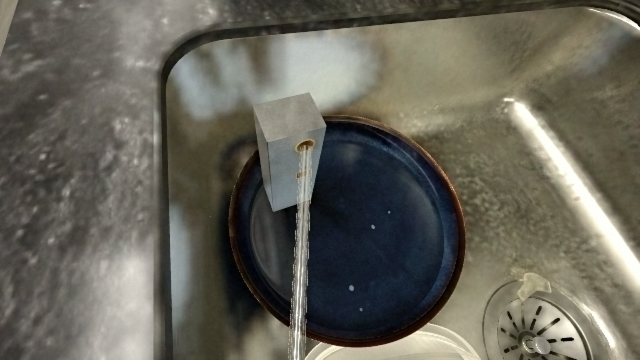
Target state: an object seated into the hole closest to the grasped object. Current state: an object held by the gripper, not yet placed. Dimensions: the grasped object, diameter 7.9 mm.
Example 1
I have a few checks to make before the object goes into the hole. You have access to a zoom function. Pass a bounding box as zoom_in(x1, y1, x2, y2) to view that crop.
zoom_in(260, 110, 360, 210)
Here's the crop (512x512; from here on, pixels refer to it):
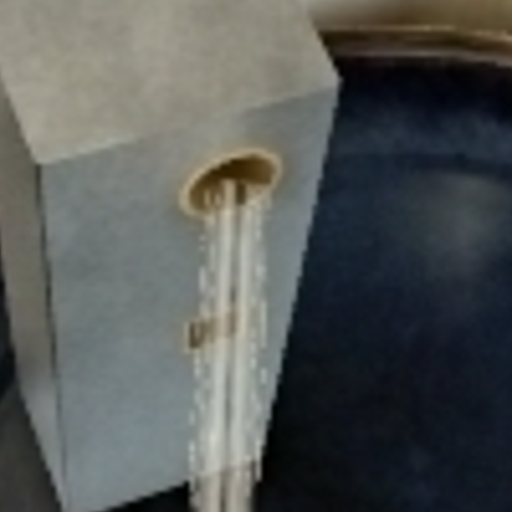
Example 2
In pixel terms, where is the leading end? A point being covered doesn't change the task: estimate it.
(237,194)
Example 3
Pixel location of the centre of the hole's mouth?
(231,184)
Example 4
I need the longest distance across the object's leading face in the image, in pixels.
62
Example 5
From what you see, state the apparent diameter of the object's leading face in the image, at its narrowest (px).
33
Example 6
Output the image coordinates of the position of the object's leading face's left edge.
(207,197)
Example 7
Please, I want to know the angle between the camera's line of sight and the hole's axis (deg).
60
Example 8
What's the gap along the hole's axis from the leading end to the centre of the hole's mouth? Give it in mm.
1.9 mm
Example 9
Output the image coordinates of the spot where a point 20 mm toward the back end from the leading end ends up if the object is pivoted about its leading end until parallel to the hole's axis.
(297,325)
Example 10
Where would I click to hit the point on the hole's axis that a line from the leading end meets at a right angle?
(237,196)
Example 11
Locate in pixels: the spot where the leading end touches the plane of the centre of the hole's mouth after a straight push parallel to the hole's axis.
(232,182)
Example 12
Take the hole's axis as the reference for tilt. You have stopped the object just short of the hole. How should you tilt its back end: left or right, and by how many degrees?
Right, 23°
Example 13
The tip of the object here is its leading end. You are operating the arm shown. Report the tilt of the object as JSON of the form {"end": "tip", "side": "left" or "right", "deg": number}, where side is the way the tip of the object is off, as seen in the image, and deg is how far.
{"end": "tip", "side": "right", "deg": 23}
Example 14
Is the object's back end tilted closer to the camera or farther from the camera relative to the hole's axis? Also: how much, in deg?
6 deg closer
